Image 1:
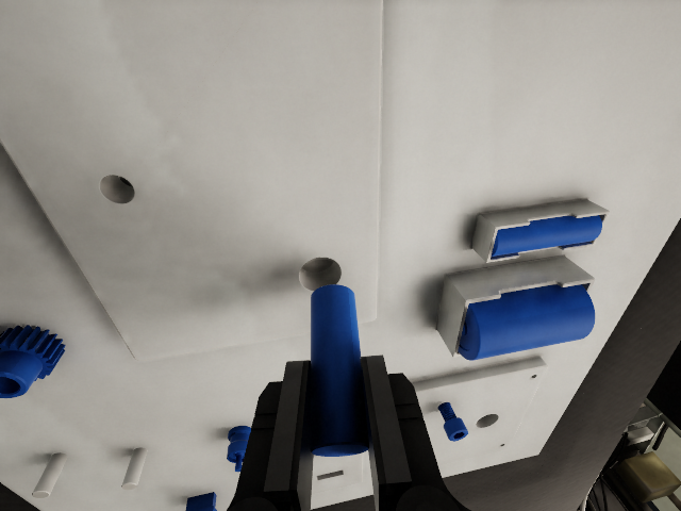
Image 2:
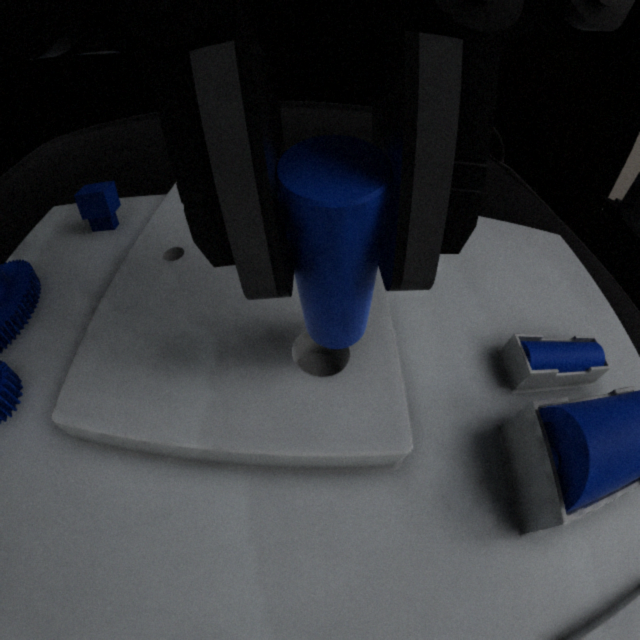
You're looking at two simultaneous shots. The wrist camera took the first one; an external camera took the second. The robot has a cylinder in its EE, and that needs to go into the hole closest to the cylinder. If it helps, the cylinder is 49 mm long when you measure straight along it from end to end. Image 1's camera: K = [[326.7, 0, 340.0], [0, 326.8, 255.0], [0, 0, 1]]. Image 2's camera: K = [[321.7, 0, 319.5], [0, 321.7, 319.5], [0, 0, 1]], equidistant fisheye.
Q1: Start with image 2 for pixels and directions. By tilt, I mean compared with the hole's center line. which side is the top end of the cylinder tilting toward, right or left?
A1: left

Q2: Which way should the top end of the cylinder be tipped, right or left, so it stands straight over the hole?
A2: It should be tipped right.

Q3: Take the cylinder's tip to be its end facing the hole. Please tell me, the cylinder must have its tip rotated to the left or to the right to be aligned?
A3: To the left.

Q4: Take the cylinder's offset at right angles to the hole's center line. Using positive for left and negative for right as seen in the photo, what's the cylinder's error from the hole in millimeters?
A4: -2.6 mm

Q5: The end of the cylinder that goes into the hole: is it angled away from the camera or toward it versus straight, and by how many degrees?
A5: Away from the camera, 16°

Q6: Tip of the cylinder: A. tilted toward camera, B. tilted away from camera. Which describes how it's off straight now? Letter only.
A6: B
